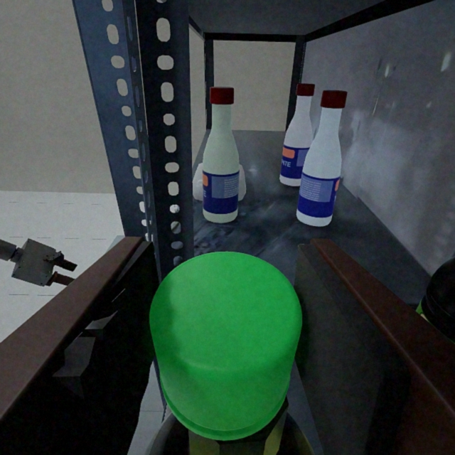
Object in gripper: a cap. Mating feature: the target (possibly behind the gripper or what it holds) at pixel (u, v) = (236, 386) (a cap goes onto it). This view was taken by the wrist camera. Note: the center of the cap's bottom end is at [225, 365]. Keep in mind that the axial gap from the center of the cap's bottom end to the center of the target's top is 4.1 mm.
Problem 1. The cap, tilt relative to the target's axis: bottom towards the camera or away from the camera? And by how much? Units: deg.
9° away

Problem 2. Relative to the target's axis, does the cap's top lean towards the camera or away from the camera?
Towards

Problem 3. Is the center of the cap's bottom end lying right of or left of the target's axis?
Left

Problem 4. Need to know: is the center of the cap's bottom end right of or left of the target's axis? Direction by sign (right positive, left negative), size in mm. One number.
-3

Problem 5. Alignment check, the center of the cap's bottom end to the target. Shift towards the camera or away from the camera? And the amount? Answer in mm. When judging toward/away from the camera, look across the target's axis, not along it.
3 mm towards

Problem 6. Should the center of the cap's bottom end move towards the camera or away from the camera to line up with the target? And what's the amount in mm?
3 mm towards

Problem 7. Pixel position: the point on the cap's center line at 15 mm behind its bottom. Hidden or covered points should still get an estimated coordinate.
[225, 330]

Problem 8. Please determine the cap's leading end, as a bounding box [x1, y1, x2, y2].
[161, 312, 288, 441]

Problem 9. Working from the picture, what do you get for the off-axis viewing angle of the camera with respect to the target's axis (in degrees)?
32

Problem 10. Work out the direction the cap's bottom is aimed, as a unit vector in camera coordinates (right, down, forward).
[-0.01, 0.79, 0.62]

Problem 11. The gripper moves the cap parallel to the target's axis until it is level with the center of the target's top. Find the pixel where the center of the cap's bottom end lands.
[224, 376]
